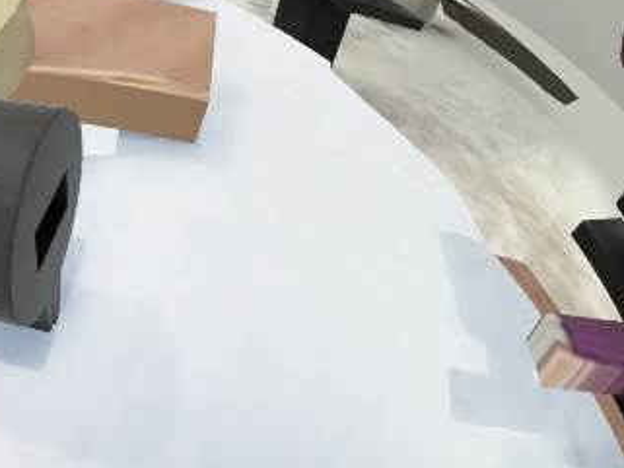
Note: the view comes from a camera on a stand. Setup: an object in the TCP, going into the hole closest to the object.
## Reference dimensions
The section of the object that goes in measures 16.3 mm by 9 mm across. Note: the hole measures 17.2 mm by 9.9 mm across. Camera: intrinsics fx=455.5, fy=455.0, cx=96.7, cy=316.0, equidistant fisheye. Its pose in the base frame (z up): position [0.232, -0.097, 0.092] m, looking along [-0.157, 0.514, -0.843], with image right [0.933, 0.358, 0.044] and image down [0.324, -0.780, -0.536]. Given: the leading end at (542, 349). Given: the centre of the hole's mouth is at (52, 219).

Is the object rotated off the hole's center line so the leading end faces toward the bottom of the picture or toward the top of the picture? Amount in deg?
9° down
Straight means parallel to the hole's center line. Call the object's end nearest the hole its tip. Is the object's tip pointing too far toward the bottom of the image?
Yes
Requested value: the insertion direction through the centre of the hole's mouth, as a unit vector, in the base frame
[-0.99, -0.11, 0.00]
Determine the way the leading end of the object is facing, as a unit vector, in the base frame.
[-0.97, -0.14, -0.21]
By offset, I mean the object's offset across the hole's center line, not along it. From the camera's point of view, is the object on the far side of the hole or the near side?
The near side
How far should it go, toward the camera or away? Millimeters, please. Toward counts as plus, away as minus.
-3 mm
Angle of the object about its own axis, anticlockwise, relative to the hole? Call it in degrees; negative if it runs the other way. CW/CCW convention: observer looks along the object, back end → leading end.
-8
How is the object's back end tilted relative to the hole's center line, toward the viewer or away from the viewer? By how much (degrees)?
8° toward
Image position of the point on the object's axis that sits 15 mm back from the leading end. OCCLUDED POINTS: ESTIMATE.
(583, 353)
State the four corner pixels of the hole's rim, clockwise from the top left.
(67, 167), (67, 207), (38, 274), (34, 234)
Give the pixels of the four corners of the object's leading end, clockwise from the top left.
(541, 311), (563, 361), (541, 387), (523, 338)
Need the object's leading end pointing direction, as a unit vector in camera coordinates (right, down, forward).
[-0.96, -0.10, 0.26]
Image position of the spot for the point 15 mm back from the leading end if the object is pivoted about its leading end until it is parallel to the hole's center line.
(575, 362)
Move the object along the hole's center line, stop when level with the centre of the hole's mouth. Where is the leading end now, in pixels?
(51, 208)
